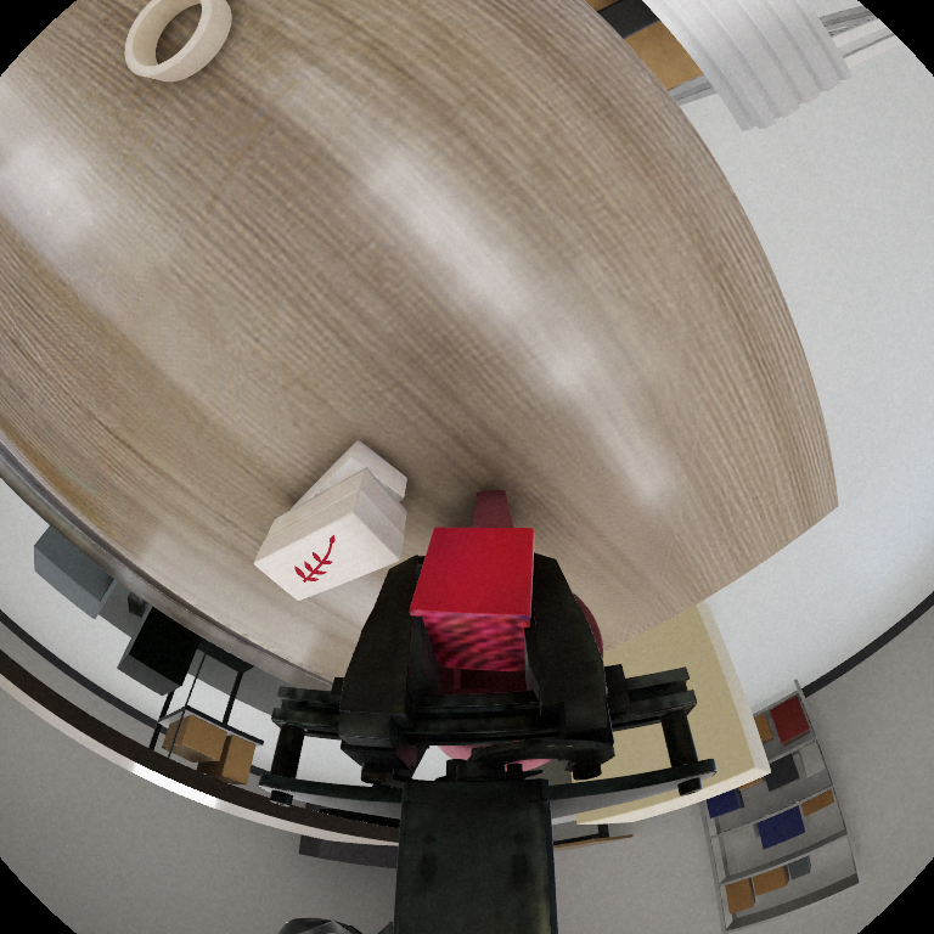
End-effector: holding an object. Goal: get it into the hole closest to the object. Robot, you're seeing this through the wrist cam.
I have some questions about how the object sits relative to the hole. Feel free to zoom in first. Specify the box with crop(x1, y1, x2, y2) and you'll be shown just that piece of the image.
crop(380, 520, 590, 730)
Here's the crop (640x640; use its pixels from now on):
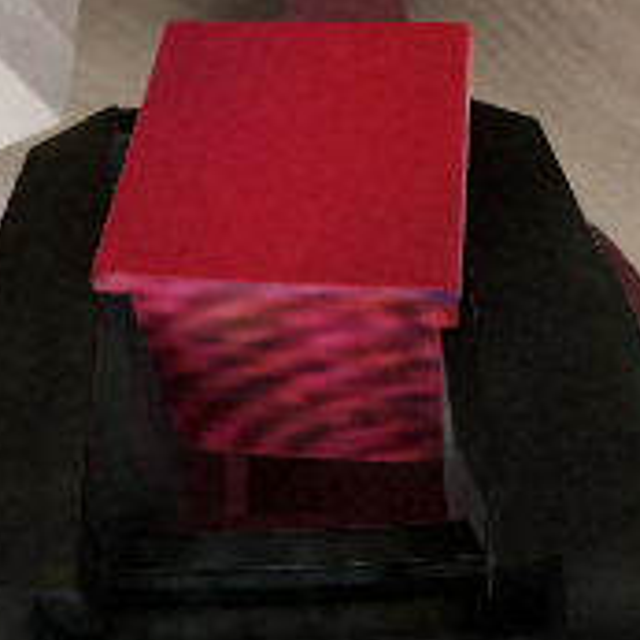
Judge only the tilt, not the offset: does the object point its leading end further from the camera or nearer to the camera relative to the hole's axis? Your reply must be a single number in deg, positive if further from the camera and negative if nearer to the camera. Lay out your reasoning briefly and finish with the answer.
If it were straight, the object would be seen about 33° from end-on
It's seen about 34° from end-on
Its tail end leans 34 - 33 = 1° further from the camera, so its leading end points nearer to the camera
So: -1
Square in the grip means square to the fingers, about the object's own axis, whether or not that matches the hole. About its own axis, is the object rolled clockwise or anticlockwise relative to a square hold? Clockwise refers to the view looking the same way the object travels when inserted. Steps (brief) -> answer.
Across its leading end, its midline runs from x=183, y=322 to x=467, y=334
Square in the fingers, that would run from x=180, y=337 to x=466, y=318
So it's rolled about 8° clockwise
So: Clockwise
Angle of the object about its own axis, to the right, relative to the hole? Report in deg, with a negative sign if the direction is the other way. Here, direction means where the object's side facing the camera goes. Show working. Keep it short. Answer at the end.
Across its leading end, its midline runs from x=183, y=322 to x=467, y=334
Matched to the hole, that would run from x=180, y=337 to x=466, y=318
So it's rolled about 8° to the left
So: -8
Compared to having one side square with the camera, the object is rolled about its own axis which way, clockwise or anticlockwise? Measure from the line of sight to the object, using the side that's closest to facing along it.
Clockwise
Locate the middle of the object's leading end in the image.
x=323, y=330
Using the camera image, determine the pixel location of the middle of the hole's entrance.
x=363, y=384
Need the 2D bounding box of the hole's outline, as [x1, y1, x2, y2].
[224, 261, 514, 516]
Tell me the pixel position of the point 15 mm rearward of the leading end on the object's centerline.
x=309, y=238
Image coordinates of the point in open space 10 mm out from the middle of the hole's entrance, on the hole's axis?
x=358, y=335
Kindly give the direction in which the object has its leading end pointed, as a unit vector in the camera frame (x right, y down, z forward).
[0.11, 0.83, 0.55]
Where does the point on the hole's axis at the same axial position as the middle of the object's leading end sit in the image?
x=357, y=320
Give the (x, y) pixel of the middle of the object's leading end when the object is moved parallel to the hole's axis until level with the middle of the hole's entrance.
x=332, y=393
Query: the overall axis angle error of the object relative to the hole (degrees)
1
